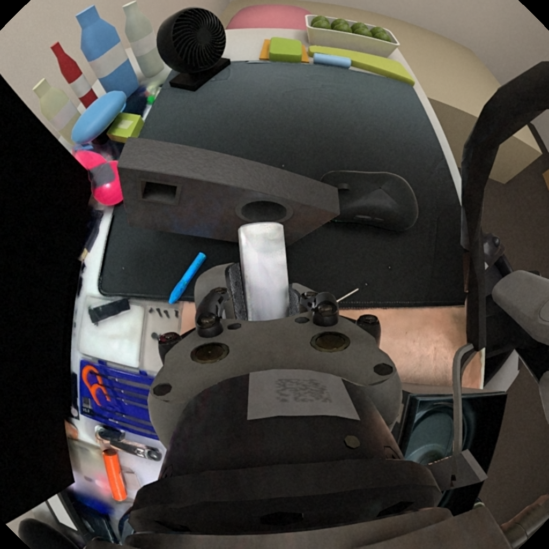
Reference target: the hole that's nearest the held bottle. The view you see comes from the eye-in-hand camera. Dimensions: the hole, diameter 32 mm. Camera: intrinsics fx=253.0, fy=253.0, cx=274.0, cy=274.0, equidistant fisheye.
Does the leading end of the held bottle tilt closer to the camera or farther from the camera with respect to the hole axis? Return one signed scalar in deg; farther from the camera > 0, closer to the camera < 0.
-14
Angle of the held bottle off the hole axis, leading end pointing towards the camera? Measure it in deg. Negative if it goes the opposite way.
14
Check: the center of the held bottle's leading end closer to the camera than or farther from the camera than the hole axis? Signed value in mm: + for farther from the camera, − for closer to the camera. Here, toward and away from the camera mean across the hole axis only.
1.8
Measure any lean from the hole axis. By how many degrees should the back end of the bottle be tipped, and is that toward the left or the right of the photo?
7°, toward the left.
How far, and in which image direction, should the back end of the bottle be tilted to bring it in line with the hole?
7° to the left
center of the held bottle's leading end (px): (260, 224)
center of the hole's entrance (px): (264, 212)
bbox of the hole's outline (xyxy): [240, 200, 287, 222]
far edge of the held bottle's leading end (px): (259, 228)
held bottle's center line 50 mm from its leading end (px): (266, 298)
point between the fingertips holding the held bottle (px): (266, 296)
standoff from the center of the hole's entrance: 8.7 mm
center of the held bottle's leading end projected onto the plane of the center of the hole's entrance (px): (260, 213)
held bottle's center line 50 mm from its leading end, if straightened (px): (257, 298)
